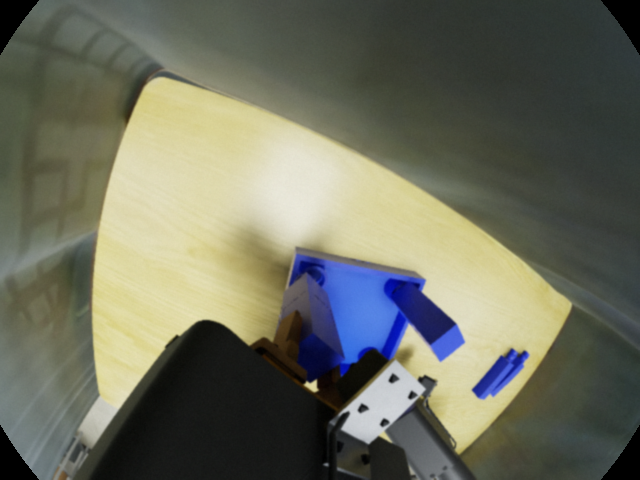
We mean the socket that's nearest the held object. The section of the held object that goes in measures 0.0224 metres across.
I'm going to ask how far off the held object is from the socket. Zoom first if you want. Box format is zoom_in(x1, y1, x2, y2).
zoom_in(260, 260, 360, 360)
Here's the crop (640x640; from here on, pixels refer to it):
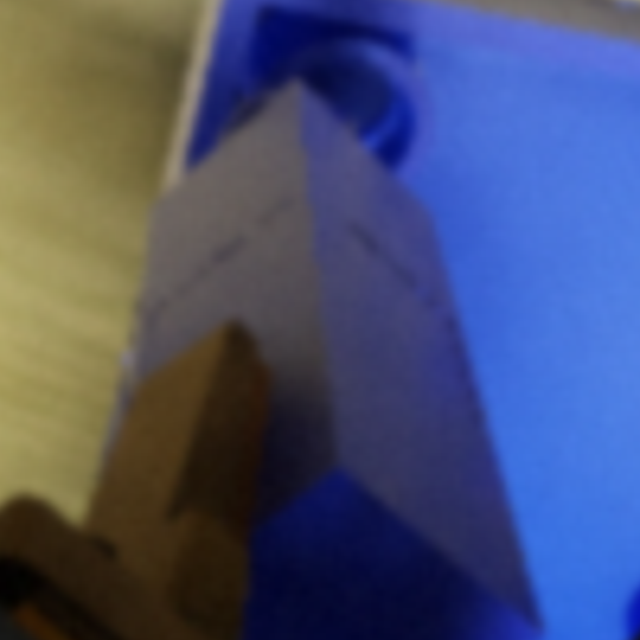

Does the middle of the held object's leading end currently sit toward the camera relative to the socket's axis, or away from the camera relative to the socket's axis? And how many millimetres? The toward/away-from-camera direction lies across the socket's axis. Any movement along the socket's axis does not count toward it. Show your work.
Leading end at [286, 143], socket at [342, 127]
Gap along the axis ≈ 8.3 mm
Pushed straight in, it lands at [282, 124]
Its miss has a component of 15.0 px toward the camera
Scale that way ≈ 5.51 px/mm
Offset = 15.0 / 5.51 = 2.7 mm
=> Toward, 2.7 mm

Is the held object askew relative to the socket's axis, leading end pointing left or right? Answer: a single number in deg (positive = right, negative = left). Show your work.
Leading end at [286, 143]
50 mm back along its center line: [297, 288]
If it were straight, that would be at [311, 288]
The difference has a component of 12.9 px left
At about 7.48 px/mm, that's 12.9 / 7.48 = 1.7 mm
Its rear end leans asin(1.7 / 50) = 2° that way, so its leading end points right
=> 2

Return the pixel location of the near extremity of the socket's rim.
[328, 59]

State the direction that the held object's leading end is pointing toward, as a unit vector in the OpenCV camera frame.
[-0.09, -0.23, 0.97]

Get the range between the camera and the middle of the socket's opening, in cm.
27.3 cm

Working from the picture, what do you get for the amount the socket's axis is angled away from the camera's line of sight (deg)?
23°
